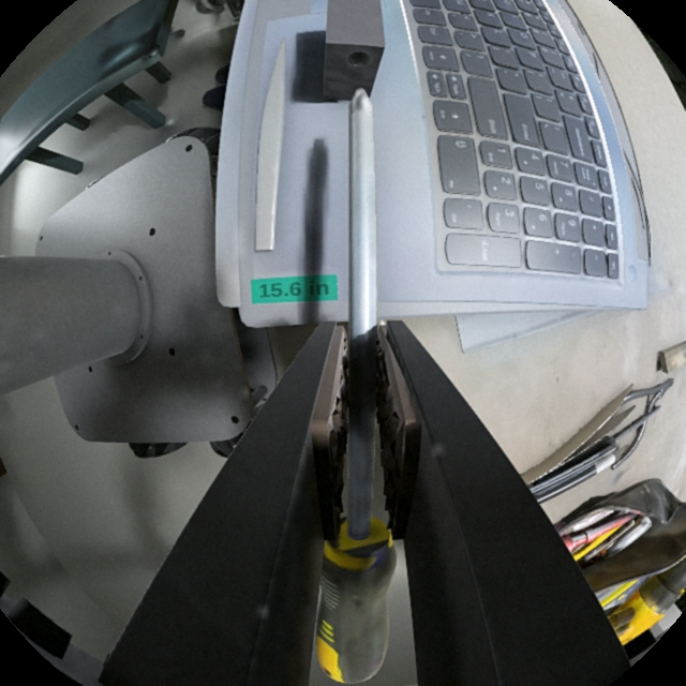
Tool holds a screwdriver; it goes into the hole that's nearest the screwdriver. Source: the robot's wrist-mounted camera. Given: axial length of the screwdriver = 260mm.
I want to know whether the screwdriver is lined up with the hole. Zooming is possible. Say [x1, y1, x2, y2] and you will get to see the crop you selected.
[260, 0, 440, 180]
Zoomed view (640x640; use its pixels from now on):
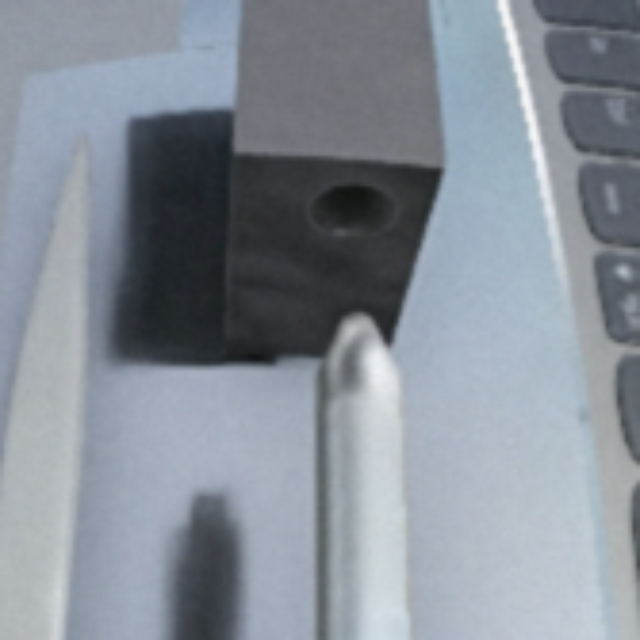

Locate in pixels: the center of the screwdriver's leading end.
(356, 315)

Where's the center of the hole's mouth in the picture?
(353, 211)

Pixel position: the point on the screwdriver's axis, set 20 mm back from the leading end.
(361, 473)

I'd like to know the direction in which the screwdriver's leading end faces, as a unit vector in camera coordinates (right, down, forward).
[0.00, -1.00, -0.09]

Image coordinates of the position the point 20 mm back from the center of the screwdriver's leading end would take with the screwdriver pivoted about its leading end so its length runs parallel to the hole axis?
(360, 484)

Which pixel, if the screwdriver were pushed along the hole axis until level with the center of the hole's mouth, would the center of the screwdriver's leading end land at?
(353, 183)

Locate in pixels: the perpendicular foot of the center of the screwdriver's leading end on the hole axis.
(356, 342)

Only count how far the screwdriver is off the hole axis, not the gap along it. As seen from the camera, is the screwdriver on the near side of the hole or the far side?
near

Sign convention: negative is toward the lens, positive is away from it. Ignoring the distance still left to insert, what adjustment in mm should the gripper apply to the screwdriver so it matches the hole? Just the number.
5

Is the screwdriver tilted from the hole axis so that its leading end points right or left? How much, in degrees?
0°

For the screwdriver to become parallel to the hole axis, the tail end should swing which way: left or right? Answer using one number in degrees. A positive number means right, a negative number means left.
0

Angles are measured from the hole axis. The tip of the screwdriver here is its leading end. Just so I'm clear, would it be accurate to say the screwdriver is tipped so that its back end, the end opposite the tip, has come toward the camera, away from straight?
Yes
